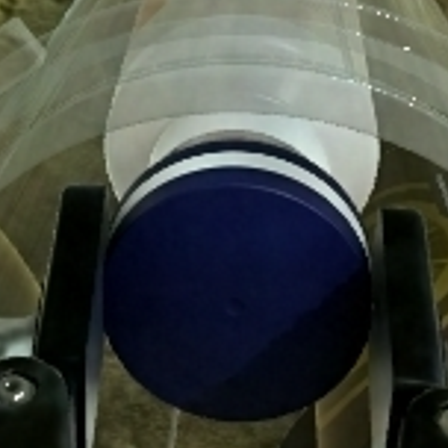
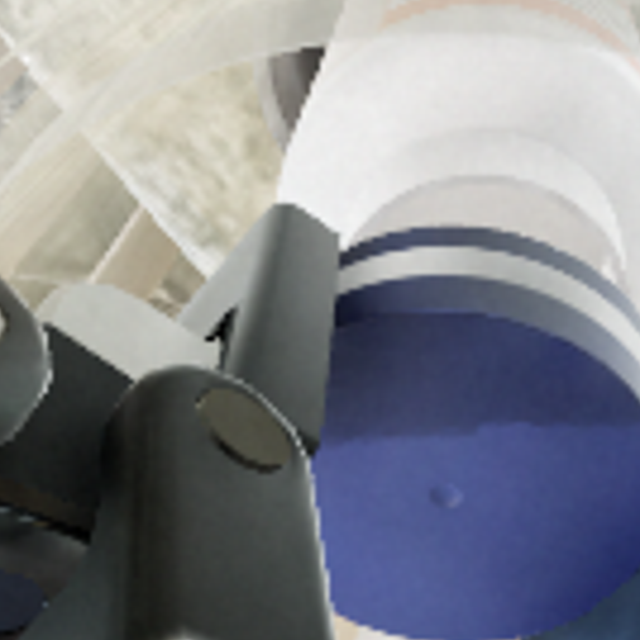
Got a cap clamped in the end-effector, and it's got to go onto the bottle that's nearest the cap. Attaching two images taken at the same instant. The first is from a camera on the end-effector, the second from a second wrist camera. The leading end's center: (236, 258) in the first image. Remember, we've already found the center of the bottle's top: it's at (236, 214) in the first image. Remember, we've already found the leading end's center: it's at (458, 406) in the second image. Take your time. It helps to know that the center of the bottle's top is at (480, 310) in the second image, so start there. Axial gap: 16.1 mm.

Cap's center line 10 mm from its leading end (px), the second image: (449, 472)
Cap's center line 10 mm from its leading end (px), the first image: (235, 294)
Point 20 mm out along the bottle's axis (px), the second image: (476, 417)
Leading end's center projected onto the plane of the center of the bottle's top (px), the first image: (240, 203)
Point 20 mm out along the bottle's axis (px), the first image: (232, 285)
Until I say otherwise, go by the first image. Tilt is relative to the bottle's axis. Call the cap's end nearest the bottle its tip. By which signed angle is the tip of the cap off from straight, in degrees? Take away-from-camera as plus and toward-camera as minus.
+3°
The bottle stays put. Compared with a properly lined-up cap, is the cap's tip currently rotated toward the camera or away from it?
The tip is rotated 3° away from the camera.
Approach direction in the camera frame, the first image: [0.09, -0.34, 0.93]
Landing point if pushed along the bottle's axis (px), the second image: (463, 321)
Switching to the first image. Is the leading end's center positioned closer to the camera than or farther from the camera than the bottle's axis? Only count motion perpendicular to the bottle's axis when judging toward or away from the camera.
Closer
